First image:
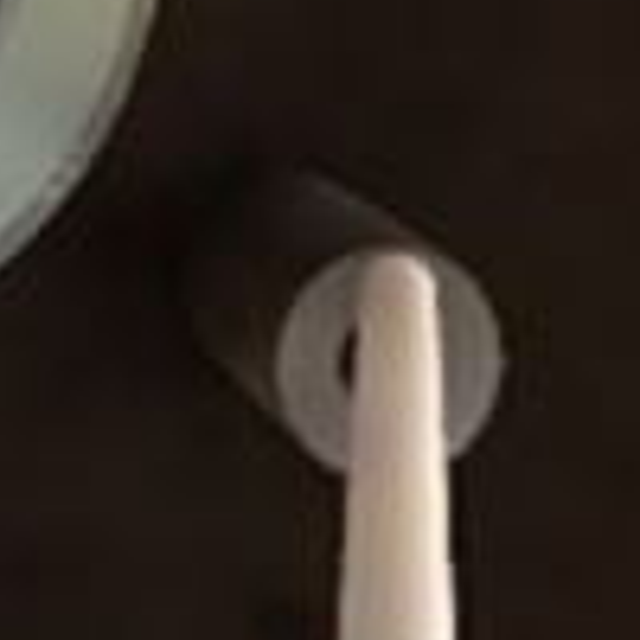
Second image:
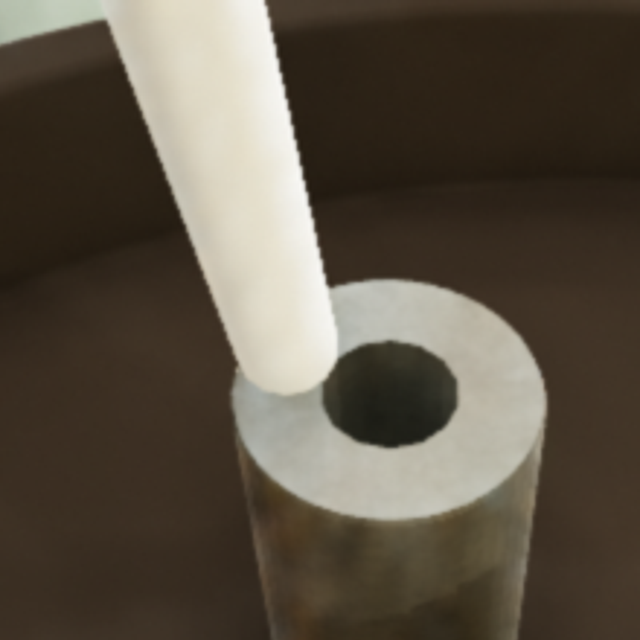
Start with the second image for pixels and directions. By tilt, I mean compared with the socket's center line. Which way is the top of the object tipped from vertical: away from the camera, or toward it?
toward
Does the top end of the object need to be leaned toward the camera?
No
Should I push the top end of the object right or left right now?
Right
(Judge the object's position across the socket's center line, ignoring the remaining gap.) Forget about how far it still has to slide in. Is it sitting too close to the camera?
No
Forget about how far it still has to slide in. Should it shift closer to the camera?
Yes
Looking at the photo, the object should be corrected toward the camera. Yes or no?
Yes
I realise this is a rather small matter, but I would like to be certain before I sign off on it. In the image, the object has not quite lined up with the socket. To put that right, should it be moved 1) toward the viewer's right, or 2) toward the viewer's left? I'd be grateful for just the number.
1
